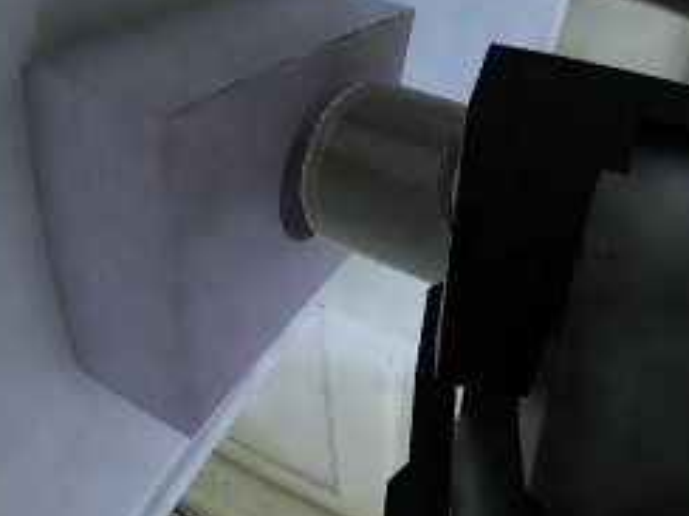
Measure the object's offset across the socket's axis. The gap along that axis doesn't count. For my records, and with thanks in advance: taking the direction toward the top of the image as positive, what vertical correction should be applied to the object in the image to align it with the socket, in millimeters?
-2.0 mm
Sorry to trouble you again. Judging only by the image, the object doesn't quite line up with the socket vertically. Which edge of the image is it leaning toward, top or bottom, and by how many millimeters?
Top, 2.0 mm
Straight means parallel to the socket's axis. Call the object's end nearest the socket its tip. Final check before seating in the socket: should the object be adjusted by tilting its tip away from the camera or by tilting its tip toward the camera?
It should be adjusted by tilting its tip 8° toward the camera.
